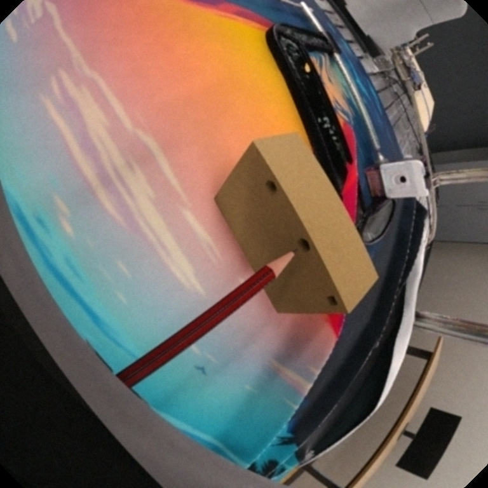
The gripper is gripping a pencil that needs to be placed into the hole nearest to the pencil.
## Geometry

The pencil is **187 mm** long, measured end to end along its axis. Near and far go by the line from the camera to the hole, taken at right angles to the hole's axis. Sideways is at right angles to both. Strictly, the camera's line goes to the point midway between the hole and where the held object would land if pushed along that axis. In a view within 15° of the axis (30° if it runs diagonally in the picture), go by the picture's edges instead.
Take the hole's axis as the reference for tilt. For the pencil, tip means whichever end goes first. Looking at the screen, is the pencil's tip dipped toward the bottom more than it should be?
No

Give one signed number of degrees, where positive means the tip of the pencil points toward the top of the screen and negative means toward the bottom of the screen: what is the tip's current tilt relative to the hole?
5.1

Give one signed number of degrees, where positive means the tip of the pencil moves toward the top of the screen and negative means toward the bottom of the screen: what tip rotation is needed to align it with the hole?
-5.1

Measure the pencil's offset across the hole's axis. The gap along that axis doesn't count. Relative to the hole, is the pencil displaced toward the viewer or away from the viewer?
Toward the viewer
